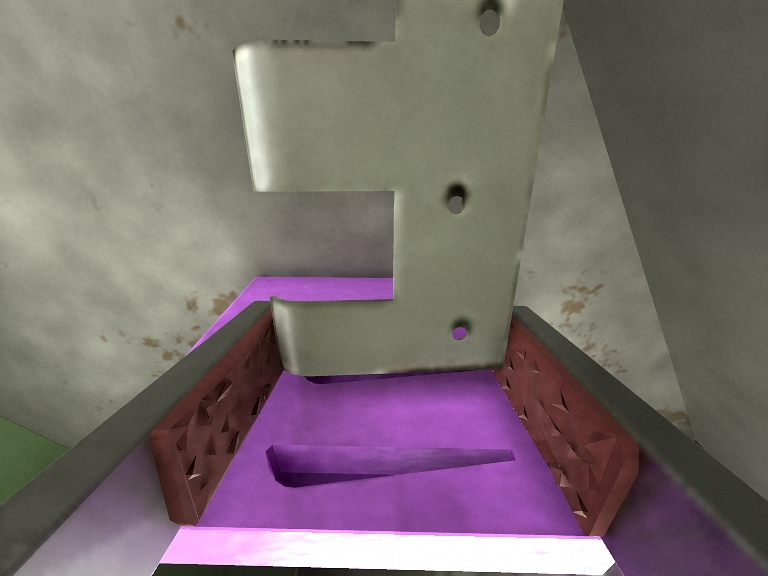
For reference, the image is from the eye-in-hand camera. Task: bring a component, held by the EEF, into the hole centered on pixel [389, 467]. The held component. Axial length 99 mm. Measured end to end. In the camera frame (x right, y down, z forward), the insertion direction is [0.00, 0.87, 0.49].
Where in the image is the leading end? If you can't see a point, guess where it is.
(390, 370)
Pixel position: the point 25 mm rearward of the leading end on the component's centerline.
(390, 264)
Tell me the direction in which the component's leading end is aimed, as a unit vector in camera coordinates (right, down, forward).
[0.00, 0.94, 0.34]
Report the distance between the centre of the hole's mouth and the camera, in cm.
7.3 cm
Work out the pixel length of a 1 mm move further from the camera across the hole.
4.8
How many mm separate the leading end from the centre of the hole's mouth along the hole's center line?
16 mm
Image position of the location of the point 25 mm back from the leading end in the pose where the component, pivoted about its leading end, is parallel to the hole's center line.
(392, 272)
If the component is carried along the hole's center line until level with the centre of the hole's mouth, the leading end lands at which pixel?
(389, 415)
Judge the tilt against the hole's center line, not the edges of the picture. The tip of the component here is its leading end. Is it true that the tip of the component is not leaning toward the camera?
No
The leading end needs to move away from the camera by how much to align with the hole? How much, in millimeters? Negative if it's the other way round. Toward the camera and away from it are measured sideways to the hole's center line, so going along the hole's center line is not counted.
-13
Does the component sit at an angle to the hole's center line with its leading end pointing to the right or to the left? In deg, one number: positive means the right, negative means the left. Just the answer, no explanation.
+0.7
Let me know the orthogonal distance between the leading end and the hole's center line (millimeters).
13
